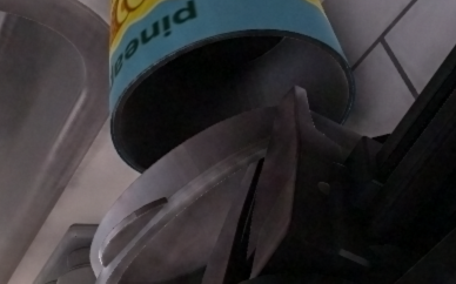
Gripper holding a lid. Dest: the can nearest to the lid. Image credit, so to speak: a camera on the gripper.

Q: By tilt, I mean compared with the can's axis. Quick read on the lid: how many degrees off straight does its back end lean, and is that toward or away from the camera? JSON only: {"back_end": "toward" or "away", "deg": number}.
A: {"back_end": "away", "deg": 2}
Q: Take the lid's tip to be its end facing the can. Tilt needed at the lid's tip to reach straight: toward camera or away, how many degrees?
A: Away, 2°
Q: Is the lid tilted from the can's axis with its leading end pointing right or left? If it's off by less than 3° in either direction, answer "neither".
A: Left
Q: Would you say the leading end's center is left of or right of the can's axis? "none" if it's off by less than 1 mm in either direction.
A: Left
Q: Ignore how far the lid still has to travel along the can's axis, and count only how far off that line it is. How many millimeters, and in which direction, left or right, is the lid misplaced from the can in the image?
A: 9.0 mm, left
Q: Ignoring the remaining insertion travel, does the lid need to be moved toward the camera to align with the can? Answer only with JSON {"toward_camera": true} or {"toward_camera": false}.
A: {"toward_camera": true}
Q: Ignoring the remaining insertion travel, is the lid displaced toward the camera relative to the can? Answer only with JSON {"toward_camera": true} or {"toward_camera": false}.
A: {"toward_camera": false}
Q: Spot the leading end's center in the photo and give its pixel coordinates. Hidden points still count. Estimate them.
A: (220, 197)
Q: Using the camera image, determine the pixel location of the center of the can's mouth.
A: (241, 120)
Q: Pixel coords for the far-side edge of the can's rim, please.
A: (251, 178)
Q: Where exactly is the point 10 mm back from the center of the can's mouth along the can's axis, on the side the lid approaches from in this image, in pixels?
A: (249, 151)
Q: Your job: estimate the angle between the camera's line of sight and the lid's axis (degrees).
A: 64
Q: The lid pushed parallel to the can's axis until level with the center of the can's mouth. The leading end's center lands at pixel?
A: (209, 133)
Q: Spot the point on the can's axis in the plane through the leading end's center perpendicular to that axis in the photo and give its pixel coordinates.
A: (256, 182)
